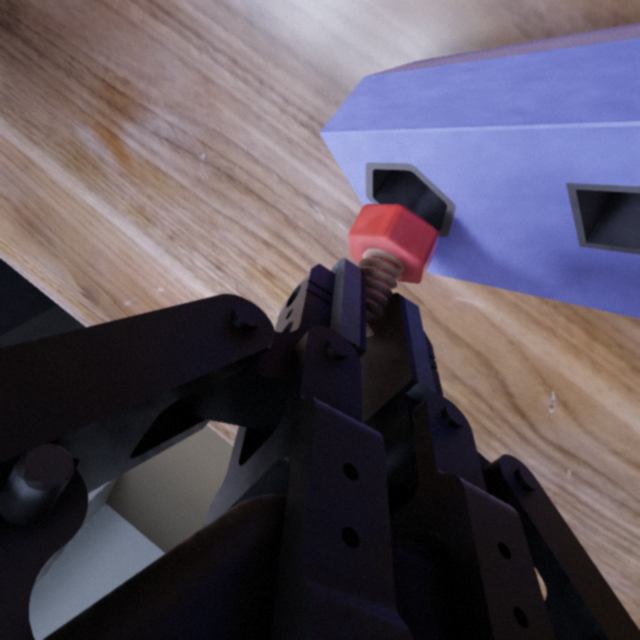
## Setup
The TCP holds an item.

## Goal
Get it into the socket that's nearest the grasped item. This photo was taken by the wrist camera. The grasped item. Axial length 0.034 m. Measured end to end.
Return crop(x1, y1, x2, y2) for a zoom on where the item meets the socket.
crop(330, 140, 530, 340)
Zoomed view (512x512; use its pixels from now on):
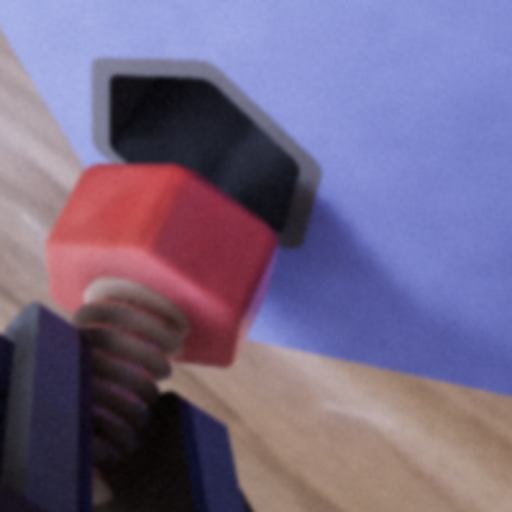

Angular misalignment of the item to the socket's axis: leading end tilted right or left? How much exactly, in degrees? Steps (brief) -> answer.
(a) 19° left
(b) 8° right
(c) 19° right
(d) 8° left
Leading end at (183, 219)
20 mm back along its center line: (108, 371)
If it were straight, that would be at (86, 359)
The difference has a component of 25.3 px right
At about 9.4 px/mm, that's 25.3 / 9.4 = 2.7 mm
Its back end leans asin(2.7 / 20) = 8° that way, so its leading end points left
=> d
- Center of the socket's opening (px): (198, 156)
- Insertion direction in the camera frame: [0.56, -0.79, 0.25]
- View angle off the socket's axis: 59°
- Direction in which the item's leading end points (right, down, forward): [0.44, -0.86, 0.26]

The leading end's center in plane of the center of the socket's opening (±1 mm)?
No
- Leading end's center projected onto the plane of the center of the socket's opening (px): (218, 168)
